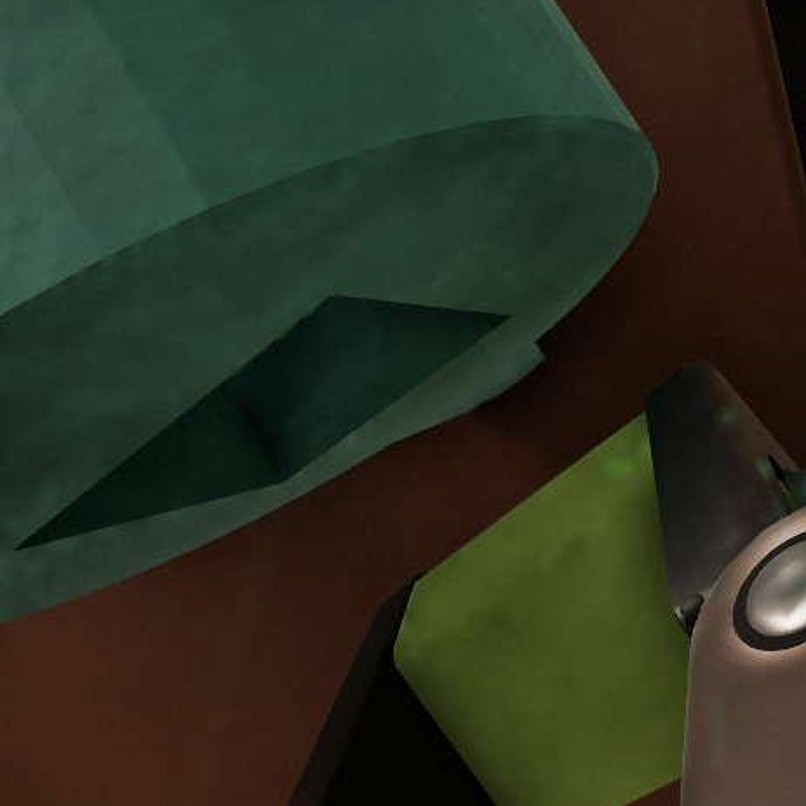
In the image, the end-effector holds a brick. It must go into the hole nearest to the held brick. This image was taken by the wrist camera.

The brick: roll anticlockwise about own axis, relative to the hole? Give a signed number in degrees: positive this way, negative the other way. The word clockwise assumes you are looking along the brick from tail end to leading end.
6
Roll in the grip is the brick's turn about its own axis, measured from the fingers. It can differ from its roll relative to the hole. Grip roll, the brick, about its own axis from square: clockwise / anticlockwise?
Anticlockwise
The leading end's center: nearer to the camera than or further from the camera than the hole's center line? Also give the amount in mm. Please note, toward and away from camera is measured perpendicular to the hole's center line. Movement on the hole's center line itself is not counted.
Further, 1 mm
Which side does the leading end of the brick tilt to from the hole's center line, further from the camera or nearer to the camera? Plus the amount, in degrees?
Nearer, 1°
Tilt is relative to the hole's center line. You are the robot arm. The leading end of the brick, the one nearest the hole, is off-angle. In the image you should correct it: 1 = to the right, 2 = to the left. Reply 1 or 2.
1
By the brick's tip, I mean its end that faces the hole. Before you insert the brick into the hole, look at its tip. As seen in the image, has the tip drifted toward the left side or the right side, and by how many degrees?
The left side, 4 degrees
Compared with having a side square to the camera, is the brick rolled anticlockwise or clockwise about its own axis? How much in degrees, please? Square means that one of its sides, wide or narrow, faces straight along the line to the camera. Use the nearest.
Anticlockwise, 26°
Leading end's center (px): [552, 480]
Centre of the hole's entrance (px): [300, 415]
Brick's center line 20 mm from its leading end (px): [678, 651]
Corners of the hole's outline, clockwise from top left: [9, 552], [331, 294], [512, 315], [283, 482]
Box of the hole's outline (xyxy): [9, 294, 512, 552]
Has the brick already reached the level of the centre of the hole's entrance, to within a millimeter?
No
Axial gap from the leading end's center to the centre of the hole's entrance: 18 mm
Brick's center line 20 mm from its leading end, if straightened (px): [665, 662]
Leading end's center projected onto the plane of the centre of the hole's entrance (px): [457, 327]
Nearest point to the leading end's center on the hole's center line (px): [397, 577]
